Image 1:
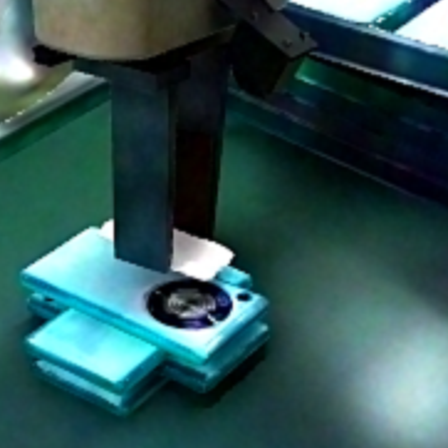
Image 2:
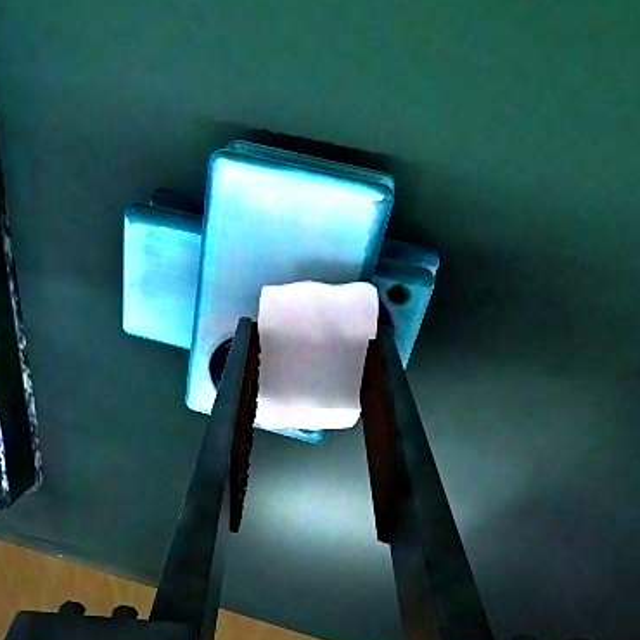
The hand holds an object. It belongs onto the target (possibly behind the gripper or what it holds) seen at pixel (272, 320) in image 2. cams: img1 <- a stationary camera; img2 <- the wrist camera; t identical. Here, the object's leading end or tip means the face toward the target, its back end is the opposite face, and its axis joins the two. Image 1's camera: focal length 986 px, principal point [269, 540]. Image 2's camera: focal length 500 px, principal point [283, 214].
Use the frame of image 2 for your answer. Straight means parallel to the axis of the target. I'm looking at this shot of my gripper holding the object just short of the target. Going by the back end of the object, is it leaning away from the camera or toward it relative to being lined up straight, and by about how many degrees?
Away from the camera, 3°
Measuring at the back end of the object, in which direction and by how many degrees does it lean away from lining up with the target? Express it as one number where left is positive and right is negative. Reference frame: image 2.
-9°
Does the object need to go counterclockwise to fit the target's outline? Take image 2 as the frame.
No
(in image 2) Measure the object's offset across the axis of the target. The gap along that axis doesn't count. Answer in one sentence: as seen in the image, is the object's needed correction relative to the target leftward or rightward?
Its needed correction is leftward.
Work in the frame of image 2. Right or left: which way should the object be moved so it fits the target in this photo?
left
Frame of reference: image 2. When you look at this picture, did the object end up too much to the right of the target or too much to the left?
right
